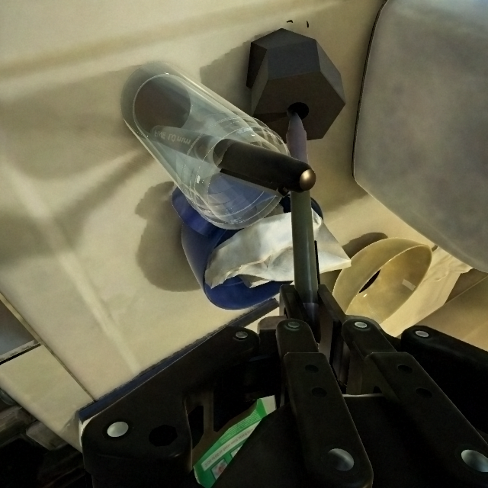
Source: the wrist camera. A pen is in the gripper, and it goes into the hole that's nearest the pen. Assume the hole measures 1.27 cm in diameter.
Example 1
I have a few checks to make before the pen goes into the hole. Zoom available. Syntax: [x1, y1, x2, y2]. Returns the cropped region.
[250, 80, 350, 180]
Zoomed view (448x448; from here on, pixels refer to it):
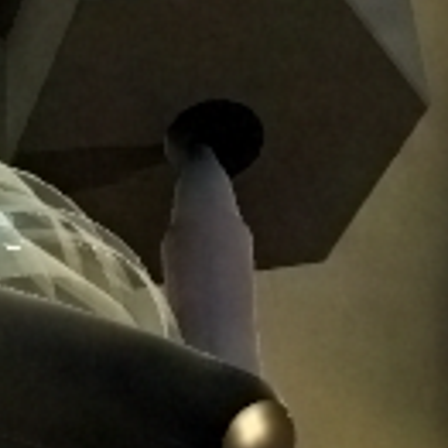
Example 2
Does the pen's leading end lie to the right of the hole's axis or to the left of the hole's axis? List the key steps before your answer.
Leading end at (200, 152), hole at (213, 141)
Gap along the axis ≈ 1.8 mm
Pushed straight in, it lands at (199, 142)
Its miss has a component of 14.1 px to the left
Scale that way ≈ 7.88 px/mm
Offset = 14.1 / 7.88 = 1.8 mm
Final answer: left
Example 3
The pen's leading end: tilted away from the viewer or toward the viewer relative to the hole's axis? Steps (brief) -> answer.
If it were straight, the pen would be seen about 40° from end-on
It's seen about 43° from end-on
Its tail end leans 43 - 40 = 3° away from the viewer, so its leading end points toward the viewer
Final answer: toward
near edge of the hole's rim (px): (210, 100)
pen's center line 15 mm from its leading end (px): (206, 239)
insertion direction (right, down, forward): [0.01, -0.86, 0.52]
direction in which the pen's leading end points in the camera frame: [0.02, -0.89, 0.46]
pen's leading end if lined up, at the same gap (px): (214, 151)
